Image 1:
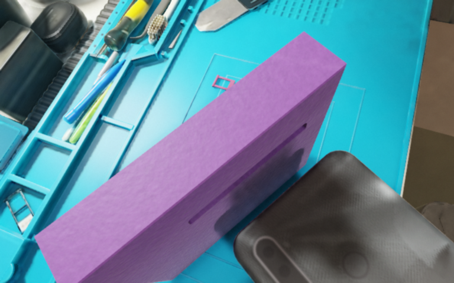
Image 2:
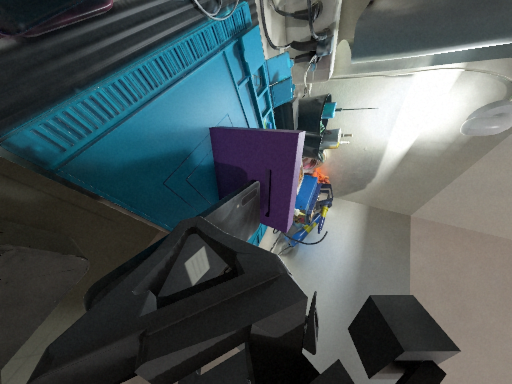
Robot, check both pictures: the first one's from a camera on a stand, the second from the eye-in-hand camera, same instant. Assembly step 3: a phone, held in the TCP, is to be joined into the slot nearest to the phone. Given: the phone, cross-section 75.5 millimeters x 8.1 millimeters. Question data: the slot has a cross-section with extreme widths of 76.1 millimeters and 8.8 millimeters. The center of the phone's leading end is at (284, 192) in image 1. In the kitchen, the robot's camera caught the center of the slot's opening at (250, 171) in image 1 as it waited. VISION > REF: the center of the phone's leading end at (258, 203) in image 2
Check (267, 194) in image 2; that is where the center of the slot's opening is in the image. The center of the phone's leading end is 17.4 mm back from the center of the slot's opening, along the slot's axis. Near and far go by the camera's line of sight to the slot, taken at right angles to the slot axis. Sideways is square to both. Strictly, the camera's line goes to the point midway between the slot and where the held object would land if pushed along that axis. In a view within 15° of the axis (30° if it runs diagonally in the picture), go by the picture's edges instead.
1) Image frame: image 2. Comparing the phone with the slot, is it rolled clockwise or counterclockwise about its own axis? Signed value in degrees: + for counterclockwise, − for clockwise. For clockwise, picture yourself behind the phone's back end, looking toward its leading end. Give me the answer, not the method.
0.7

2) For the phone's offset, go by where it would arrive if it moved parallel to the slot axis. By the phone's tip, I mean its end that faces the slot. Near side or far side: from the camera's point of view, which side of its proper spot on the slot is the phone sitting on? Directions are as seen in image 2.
Far side

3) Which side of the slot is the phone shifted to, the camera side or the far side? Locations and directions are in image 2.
The far side, 8.1 mm.
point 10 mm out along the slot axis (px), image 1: (264, 187)
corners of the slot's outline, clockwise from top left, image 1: (186, 222), (307, 121), (305, 128), (190, 224)
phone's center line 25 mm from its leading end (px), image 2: (247, 213)
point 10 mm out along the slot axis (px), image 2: (264, 198)
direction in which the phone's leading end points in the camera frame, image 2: [0.51, -0.41, 0.75]
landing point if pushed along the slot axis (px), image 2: (264, 197)
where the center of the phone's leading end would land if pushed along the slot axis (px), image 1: (260, 166)
